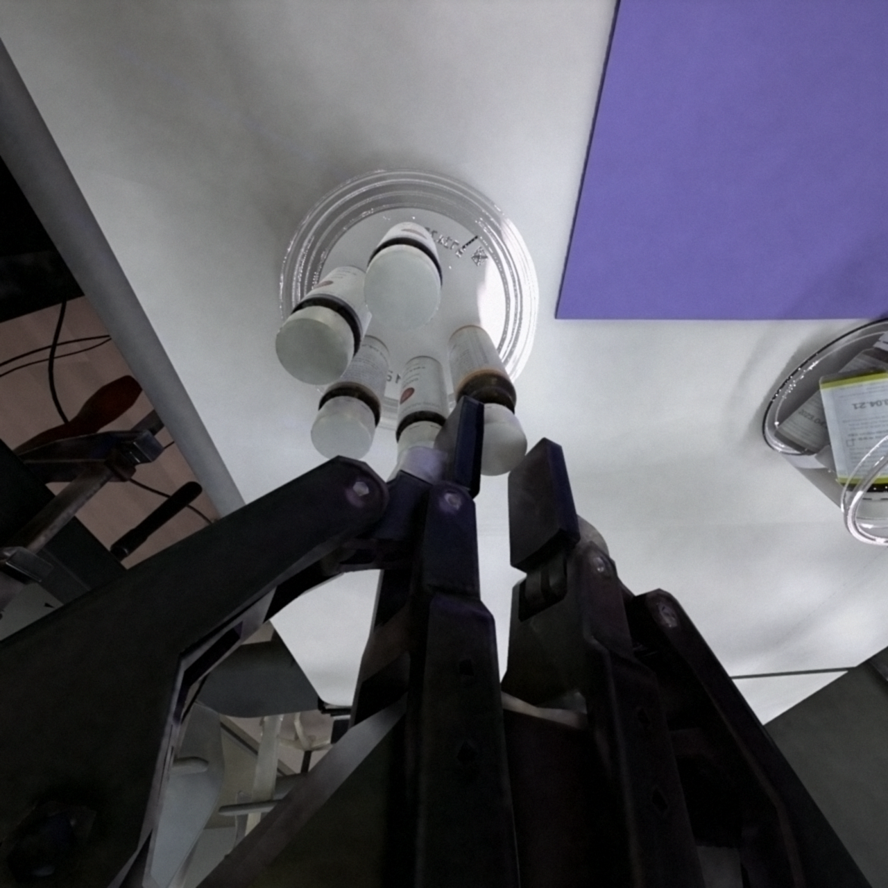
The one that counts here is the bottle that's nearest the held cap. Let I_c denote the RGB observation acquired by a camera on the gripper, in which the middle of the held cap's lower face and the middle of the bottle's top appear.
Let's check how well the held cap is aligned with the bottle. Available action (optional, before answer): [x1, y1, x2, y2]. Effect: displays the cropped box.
[430, 360, 550, 480]
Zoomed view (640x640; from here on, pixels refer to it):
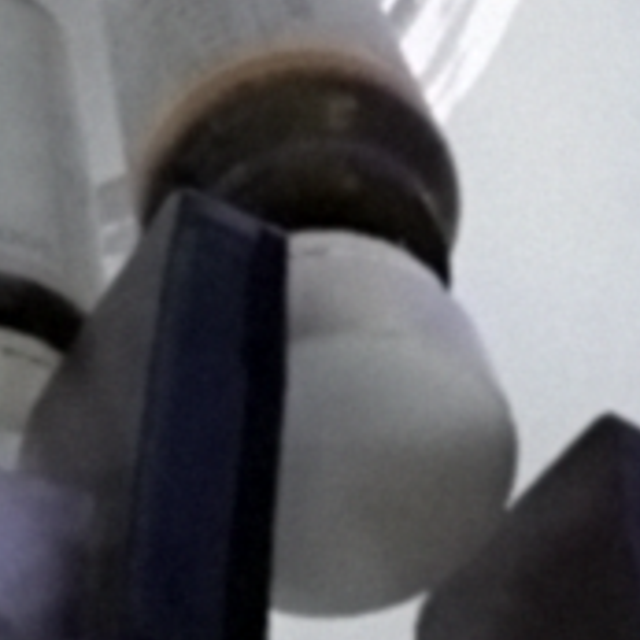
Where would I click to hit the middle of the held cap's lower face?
(309, 371)
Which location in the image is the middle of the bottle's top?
(321, 293)
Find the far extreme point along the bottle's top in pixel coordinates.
(351, 394)
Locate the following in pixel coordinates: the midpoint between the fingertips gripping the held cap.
(351, 418)
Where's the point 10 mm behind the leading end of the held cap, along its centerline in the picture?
(336, 451)
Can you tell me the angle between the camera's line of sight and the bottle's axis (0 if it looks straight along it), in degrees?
33.3
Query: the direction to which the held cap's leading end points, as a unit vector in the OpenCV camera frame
[-0.06, -0.53, 0.85]
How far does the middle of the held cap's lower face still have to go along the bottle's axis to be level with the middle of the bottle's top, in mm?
9 mm
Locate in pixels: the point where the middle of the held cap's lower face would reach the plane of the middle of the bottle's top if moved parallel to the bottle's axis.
(290, 303)
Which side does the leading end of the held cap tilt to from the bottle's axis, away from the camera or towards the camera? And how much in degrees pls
4.1° away
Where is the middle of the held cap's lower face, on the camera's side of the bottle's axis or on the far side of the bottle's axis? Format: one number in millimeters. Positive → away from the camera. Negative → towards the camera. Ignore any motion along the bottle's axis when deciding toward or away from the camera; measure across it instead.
0
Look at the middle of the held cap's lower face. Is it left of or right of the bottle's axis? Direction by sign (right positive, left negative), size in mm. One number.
-2
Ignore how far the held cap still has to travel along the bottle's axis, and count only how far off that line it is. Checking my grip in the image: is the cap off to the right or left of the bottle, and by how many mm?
Left, 2 mm
